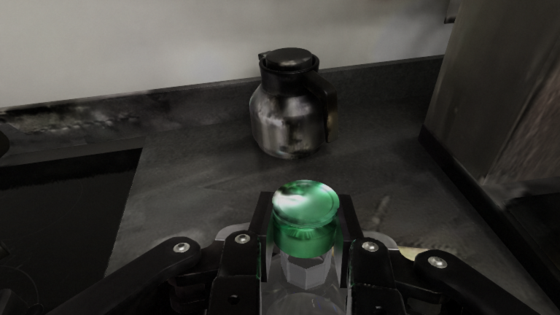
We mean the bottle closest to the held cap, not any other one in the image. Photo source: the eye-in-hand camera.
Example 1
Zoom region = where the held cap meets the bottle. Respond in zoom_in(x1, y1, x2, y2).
zoom_in(260, 180, 390, 310)
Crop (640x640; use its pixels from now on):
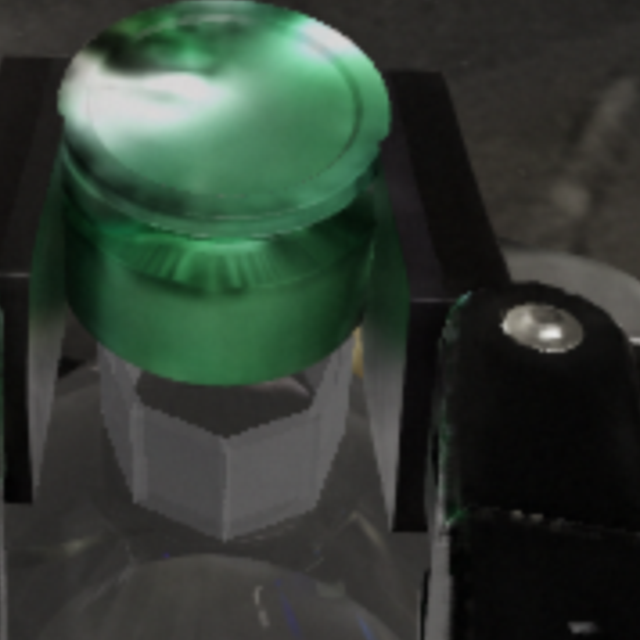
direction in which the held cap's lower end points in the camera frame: [0.02, 0.84, 0.54]
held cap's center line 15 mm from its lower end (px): [218, 139]
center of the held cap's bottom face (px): [215, 256]
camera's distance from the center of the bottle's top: 15.1 cm
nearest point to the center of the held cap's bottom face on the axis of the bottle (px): [226, 274]

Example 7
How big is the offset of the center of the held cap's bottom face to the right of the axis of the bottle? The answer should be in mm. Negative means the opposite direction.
-1.0

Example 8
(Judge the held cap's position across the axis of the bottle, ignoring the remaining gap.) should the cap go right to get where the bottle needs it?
yes
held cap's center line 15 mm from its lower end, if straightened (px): [216, 152]
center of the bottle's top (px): [225, 334]

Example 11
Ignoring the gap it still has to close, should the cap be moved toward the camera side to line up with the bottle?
Yes
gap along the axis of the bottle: 9.6 mm
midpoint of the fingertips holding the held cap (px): [218, 153]

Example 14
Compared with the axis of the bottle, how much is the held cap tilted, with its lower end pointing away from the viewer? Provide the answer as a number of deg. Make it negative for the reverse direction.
-6

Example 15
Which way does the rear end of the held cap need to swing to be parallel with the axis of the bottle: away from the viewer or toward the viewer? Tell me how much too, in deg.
toward, 6°
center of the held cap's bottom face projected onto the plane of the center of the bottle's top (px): [214, 316]
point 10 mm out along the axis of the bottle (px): [226, 271]
